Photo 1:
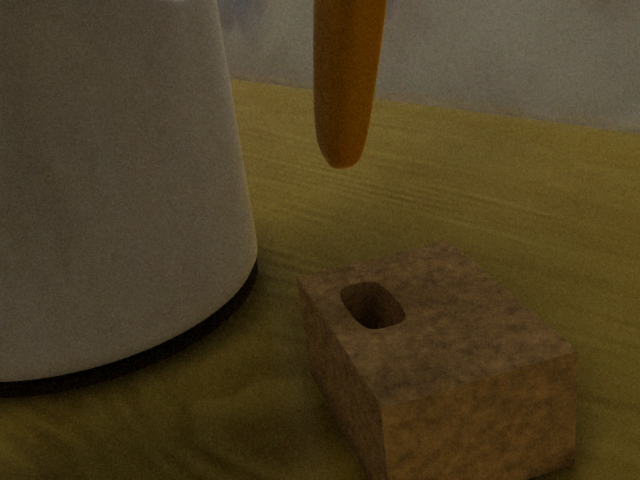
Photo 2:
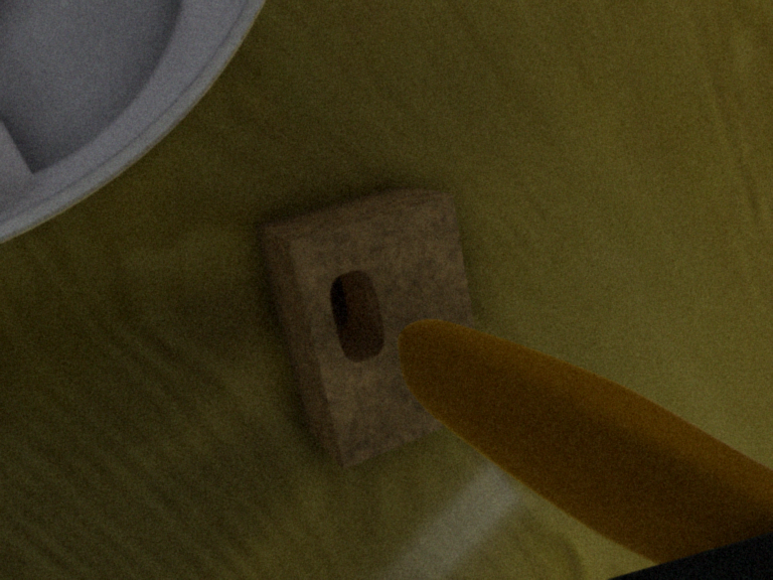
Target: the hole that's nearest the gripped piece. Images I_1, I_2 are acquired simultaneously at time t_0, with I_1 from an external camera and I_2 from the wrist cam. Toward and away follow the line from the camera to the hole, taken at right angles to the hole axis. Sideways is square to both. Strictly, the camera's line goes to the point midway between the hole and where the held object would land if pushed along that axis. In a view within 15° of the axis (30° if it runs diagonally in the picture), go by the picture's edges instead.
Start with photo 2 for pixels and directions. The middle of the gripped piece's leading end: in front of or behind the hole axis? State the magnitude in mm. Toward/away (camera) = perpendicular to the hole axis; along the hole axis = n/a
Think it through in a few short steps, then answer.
Photo 2: leading end at (407,351), hole at (357,317)
Photo 1: leading end at (337,163), hole at (371,304)
Let g be the gap along the axis, d the offset away from photo 2's camera, and s the offset downward in photo 2
s ≈ 0.8 mm
In photo 2 it looks 11.5 mm out along the axis: 0.44 g + 0.9 d = 11.5
In photo 1 it looks 31.2 mm out along the axis: 0.87 g - 0.24 d - 0.44 s = 31.2
Solving: g = 35.1 mm, d = -4.4 mm
So: In front, 4.4 mm
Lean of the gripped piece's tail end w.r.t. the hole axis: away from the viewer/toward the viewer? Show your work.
If it were straight, the gripped piece would be seen about 31° from end-on
It's seen about 41° from end-on
Its tail end leans 41 - 31 = 10° away from the viewer, so its leading end points toward the viewer
So: Away
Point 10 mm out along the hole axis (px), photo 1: (367,266)
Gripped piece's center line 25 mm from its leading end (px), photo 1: (345,50)
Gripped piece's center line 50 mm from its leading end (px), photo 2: (622,467)
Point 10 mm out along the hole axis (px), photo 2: (374,327)
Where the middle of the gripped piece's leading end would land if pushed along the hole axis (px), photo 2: (341,311)
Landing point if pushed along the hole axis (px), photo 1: (353,302)
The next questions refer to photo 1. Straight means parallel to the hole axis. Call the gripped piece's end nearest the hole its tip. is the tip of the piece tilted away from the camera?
yes
